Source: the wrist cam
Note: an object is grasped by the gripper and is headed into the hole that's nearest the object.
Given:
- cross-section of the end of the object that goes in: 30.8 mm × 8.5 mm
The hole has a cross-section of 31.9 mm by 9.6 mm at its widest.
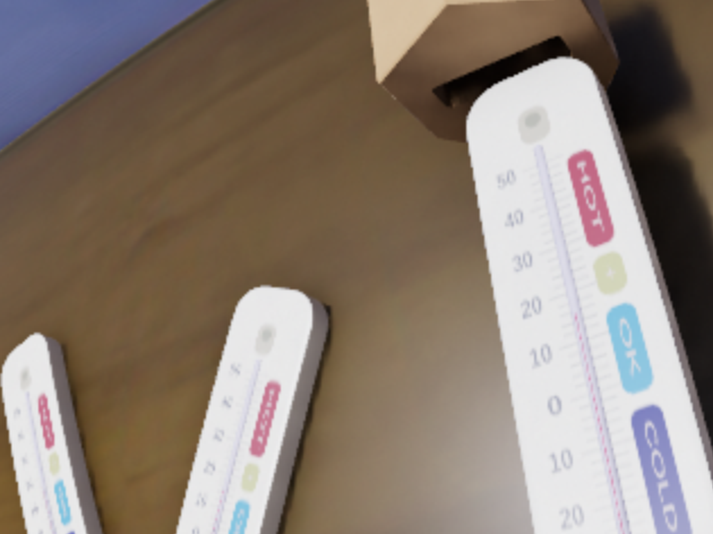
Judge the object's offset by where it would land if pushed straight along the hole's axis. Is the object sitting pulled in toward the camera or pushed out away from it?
Pushed out away from the camera, 1.6 mm.

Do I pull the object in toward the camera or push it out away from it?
Pull it in toward the camera, 1.6 mm.

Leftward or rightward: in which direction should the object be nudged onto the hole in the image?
Leftward

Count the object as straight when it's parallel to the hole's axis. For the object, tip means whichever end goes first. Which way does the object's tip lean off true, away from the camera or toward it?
Away
